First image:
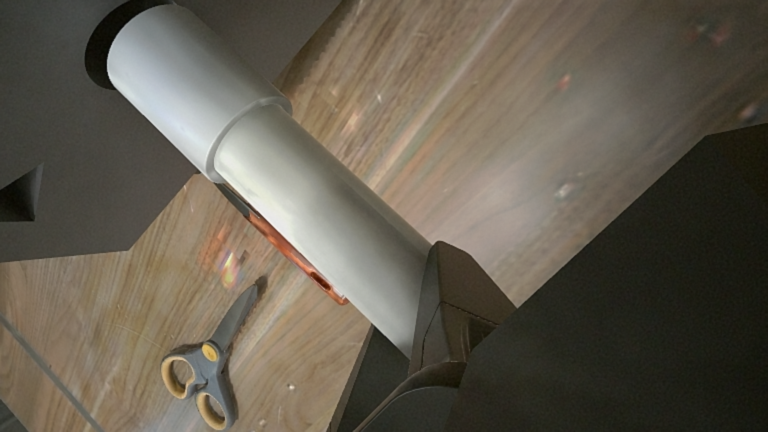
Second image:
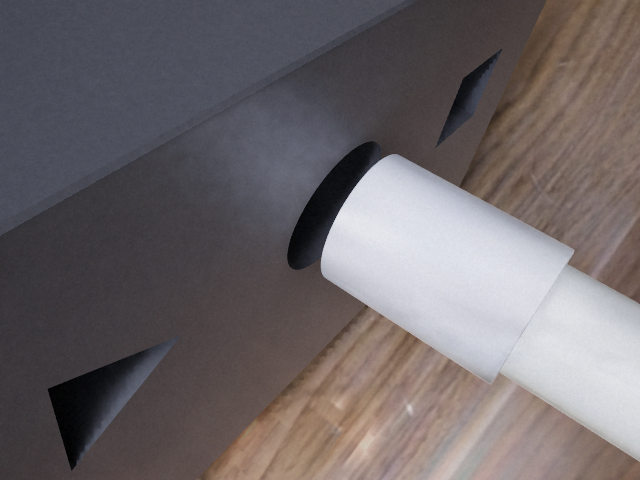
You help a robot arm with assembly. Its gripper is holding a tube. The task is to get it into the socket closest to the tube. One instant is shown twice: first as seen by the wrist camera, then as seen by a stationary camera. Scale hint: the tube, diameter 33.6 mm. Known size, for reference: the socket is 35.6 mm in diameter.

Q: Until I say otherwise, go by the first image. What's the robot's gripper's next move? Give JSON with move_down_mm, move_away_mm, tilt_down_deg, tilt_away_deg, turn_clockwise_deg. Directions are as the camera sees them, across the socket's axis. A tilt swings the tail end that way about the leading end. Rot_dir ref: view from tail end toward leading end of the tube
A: {"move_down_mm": 2.5, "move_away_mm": 0.1, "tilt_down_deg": 0, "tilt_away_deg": 4, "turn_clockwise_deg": 0}
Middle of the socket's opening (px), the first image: (138, 45)
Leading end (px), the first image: (157, 52)
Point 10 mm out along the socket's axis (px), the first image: (159, 65)
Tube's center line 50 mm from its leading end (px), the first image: (265, 154)
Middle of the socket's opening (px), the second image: (336, 207)
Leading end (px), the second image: (362, 217)
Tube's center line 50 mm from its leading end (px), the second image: (558, 333)
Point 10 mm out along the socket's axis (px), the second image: (370, 230)
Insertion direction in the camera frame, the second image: [-0.78, -0.55, 0.31]
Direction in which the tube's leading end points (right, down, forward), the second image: [-0.80, -0.50, 0.34]
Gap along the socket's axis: 6 mm
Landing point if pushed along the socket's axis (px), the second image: (342, 203)
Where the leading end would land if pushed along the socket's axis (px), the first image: (144, 39)
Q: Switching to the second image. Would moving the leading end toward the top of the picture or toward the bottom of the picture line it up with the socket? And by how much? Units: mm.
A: Down, 2 mm
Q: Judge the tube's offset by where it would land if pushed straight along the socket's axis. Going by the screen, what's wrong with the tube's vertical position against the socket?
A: It's high
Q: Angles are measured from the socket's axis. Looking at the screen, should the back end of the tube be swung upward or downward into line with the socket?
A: downward
